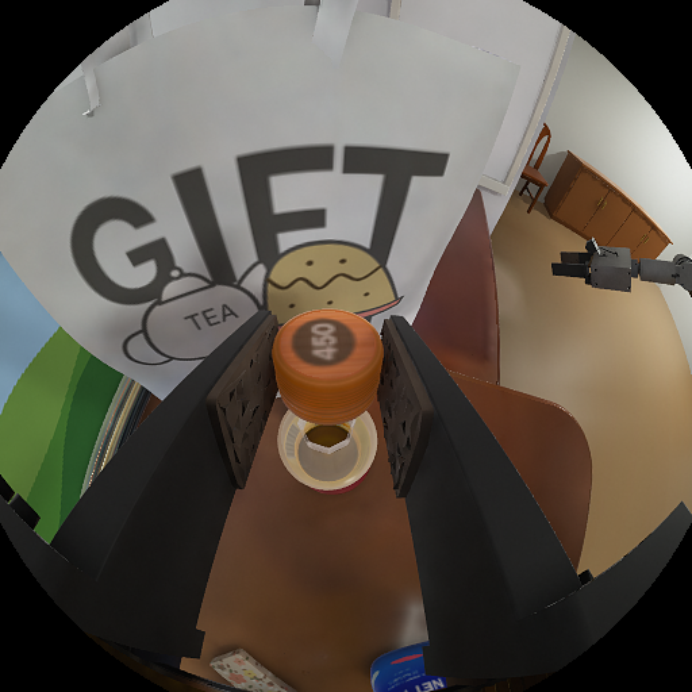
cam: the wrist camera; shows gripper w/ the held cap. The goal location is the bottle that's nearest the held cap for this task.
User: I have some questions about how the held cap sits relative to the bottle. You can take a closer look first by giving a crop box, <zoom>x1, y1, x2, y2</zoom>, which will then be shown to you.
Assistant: <zoom>200, 270, 420, 490</zoom>
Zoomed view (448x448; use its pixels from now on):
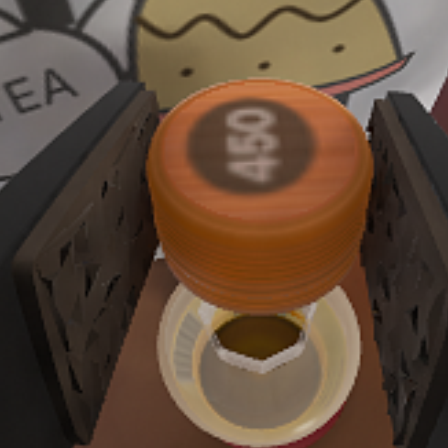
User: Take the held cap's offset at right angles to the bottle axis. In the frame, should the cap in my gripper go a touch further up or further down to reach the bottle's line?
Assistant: down
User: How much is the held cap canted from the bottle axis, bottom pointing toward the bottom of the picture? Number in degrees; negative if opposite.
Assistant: +16
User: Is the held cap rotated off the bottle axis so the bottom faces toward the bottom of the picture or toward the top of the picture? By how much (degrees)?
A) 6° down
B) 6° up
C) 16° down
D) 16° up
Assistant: C
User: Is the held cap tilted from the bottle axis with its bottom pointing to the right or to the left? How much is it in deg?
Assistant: 1° right
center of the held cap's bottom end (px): (260, 226)
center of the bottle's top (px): (257, 309)
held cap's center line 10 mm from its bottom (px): (260, 186)
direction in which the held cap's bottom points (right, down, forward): [-0.05, 0.69, 0.72]
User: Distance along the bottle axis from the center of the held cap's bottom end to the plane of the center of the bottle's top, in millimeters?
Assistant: Unclear when looking along the axis: roughly 33 to 47 mm. A look from the side would settle it.
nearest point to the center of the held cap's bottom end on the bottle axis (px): (256, 257)
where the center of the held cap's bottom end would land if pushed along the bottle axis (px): (260, 287)
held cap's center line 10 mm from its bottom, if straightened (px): (260, 202)
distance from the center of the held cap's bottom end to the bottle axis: 5.1 mm
